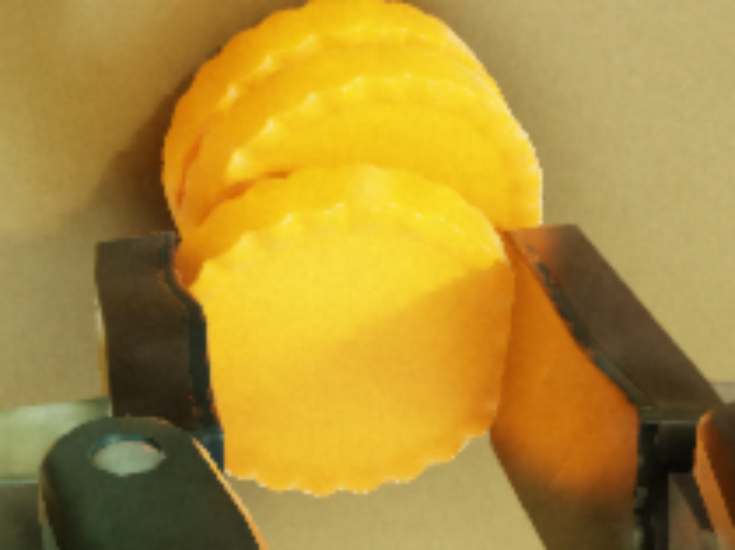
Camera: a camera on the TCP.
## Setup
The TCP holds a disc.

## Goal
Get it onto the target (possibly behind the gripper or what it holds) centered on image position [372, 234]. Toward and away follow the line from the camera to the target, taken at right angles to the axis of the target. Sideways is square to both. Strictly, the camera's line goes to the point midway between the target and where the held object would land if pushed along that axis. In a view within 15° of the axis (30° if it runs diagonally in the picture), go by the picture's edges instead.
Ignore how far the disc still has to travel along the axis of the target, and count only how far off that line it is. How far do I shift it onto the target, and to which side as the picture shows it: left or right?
6.3 mm to the right

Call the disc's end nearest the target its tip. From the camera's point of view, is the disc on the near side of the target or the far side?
The far side.

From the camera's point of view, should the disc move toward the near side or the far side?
Toward the near side.

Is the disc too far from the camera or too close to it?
Too far from the camera, by 3.3 mm.

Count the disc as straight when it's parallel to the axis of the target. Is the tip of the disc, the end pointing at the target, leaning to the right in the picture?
Yes
